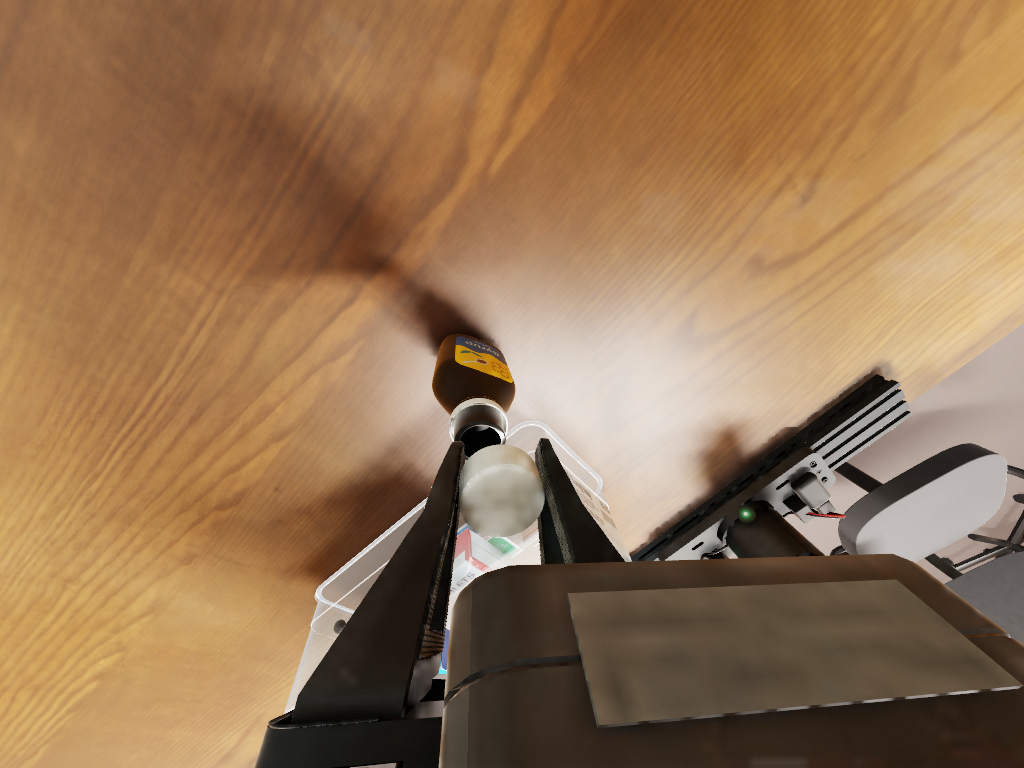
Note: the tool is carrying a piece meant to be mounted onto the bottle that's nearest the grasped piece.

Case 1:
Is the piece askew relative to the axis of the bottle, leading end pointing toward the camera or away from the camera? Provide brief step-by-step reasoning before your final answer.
If it were straight, the piece would be seen about 43° from end-on
It's seen about 32° from end-on
Its back end leans 43 - 32 = 11° toward the camera, so its leading end points away from the camera
Answer: away

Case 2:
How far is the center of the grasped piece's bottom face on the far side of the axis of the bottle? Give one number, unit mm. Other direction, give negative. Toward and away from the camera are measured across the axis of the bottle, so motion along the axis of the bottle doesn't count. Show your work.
Leading end at (499,480), bottle at (480,442)
Gap along the axis ≈ 30.8 mm
Pushed straight on, it lands at (491,434)
Its miss has a component of 6.8 px toward the camera
Scale that way ≈ 1.74 px/mm
Offset = 6.8 / 1.74 = 3.9 mm
Answer: -3.9
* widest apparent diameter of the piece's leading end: 80 px
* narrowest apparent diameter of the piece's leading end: 69 px
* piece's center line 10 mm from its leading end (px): (501,496)
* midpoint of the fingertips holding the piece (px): (499,447)
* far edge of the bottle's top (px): (483,463)
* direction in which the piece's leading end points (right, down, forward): [-0.13, -0.26, 0.96]
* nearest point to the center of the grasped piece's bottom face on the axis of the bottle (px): (485,490)
